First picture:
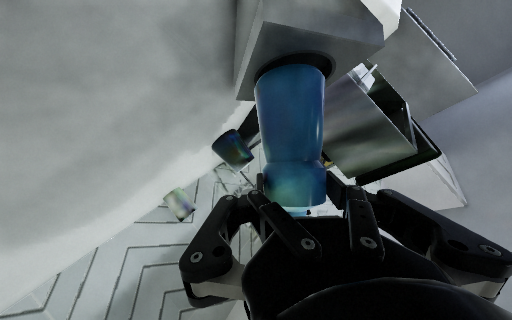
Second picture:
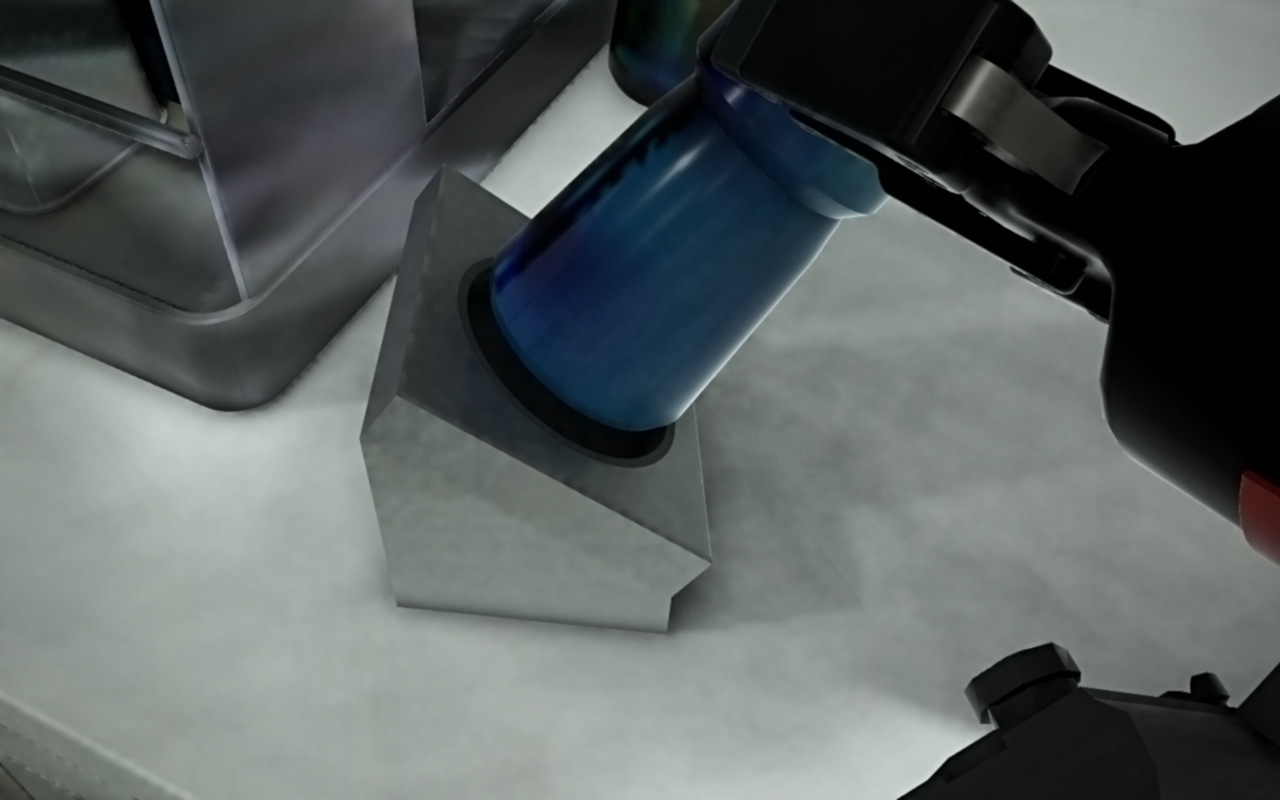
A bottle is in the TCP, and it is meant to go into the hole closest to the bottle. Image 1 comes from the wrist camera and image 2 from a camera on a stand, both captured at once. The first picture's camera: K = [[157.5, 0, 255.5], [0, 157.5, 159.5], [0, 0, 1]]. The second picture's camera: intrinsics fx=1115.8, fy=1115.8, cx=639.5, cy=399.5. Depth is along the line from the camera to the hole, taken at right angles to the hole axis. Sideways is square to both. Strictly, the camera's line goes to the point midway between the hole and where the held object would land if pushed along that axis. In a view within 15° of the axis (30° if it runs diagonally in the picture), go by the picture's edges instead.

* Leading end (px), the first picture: (287, 83)
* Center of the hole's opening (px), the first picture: (292, 78)
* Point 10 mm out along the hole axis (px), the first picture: (293, 88)
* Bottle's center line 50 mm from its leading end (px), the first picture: (290, 130)
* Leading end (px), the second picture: (582, 342)
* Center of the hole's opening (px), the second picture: (572, 358)
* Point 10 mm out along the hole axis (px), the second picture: (592, 336)
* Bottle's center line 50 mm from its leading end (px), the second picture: (691, 227)
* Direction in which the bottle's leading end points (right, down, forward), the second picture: [-0.63, 0.61, 0.47]
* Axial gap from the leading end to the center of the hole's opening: 2.1 mm
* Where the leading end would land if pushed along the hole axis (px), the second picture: (577, 346)
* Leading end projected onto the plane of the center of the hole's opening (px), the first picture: (287, 81)
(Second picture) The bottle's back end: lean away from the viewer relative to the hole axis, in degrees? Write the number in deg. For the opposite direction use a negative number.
1
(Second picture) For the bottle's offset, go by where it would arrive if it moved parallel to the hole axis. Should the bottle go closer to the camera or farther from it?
Closer
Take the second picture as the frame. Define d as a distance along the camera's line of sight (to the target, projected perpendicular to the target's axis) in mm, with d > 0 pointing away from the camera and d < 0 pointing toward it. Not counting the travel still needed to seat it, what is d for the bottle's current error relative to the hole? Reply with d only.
7.3
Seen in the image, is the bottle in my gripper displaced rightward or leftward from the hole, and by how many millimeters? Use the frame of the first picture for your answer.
Leftward, 5.4 mm
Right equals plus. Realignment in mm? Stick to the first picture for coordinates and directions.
5.4 mm
